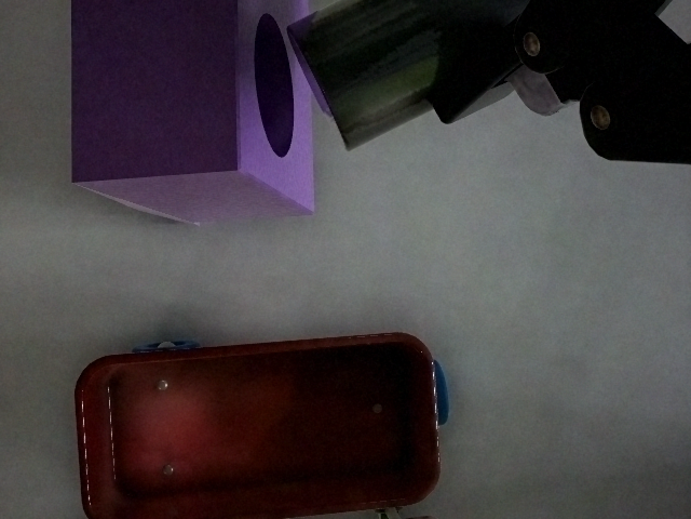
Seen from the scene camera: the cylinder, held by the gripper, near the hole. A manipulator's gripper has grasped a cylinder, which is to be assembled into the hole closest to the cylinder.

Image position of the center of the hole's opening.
(275, 86)
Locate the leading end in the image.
(316, 91)
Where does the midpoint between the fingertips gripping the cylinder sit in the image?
(429, 39)
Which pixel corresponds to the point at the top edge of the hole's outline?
(267, 13)
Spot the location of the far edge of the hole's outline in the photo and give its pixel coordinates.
(292, 85)
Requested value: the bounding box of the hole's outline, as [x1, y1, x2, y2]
[254, 13, 293, 157]
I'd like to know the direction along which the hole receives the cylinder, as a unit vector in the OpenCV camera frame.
[-0.98, 0.05, 0.19]
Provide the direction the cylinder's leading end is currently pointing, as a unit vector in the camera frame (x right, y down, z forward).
[-0.89, 0.45, 0.00]
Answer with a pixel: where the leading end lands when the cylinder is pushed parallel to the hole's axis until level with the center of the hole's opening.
(273, 95)
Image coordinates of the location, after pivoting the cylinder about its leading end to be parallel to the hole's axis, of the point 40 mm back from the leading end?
(487, 75)
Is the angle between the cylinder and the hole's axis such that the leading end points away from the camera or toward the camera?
toward
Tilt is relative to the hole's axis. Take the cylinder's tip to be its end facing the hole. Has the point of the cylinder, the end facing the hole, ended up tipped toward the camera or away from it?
Toward the camera
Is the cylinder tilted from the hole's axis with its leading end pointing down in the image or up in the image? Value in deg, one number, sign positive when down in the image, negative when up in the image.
+20.8
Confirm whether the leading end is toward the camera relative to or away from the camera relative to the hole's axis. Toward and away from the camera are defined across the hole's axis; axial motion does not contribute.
toward
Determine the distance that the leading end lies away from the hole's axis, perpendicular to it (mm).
3.6 mm
